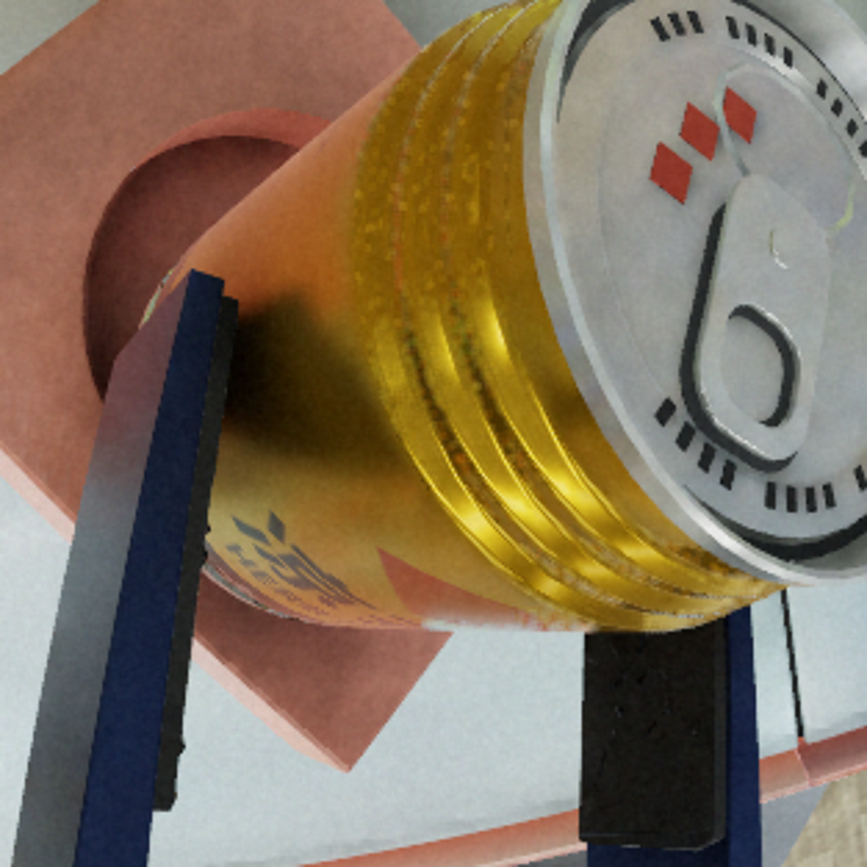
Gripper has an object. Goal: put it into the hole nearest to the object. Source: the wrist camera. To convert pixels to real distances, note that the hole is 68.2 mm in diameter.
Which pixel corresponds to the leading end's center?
(332, 409)
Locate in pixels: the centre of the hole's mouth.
(294, 316)
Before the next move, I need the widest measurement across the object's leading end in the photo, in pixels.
422 px
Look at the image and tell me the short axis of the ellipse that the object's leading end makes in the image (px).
373 px
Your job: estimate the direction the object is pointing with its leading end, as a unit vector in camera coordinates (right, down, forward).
[-0.53, 0.21, 0.82]
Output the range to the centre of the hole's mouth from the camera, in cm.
16.7 cm
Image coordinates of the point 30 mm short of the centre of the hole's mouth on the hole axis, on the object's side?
(390, 280)
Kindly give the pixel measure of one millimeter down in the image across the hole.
6.4
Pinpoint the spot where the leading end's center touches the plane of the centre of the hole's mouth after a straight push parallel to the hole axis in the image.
(317, 412)
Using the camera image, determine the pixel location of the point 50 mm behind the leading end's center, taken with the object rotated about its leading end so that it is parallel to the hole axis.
(533, 372)
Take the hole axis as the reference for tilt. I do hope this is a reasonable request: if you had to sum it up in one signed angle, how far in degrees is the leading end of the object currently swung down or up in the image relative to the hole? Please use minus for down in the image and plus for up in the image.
-4.1°
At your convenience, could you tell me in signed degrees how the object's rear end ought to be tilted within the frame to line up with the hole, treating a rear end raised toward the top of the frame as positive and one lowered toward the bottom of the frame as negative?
-4.1°
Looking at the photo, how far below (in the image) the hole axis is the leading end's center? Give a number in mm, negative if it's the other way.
15
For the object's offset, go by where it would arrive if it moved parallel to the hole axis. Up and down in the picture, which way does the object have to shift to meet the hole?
Up
